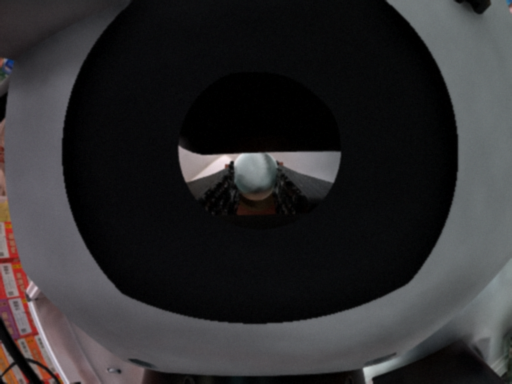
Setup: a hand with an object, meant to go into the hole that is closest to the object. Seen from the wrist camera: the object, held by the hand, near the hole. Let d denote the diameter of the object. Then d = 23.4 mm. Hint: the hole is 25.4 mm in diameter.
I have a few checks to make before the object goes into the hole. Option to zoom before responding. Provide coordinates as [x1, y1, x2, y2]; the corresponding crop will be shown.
[200, 140, 300, 240]
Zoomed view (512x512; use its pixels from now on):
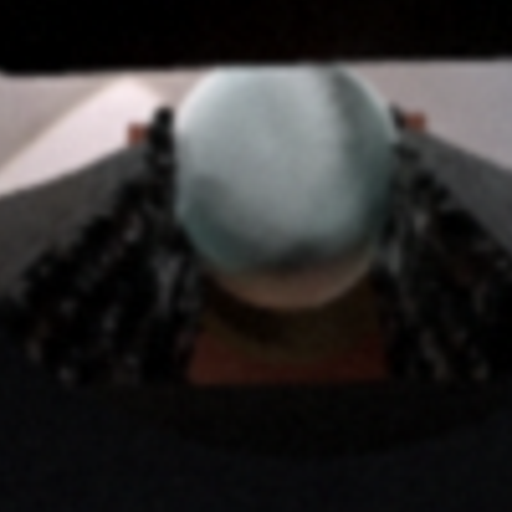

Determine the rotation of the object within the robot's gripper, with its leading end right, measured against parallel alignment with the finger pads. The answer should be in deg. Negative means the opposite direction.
0

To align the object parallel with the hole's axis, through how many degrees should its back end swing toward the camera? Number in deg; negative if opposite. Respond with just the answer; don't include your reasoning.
-14

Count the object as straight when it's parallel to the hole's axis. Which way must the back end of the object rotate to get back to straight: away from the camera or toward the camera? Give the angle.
Away from the camera, 14°

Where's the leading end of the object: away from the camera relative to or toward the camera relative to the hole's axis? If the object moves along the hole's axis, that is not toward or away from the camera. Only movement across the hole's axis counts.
away

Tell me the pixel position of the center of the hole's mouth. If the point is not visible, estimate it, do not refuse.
(290, 249)

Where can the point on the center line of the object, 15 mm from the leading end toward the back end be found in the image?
(284, 182)

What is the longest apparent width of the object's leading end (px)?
196

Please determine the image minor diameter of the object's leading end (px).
190

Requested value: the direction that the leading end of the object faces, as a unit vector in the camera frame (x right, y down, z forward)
[0.02, 0.17, 0.99]

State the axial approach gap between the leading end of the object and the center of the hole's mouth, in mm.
6.6

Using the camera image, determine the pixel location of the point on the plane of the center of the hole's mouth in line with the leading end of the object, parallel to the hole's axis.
(287, 235)

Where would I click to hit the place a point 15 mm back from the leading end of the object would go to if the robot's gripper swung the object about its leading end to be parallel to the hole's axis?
(285, 150)
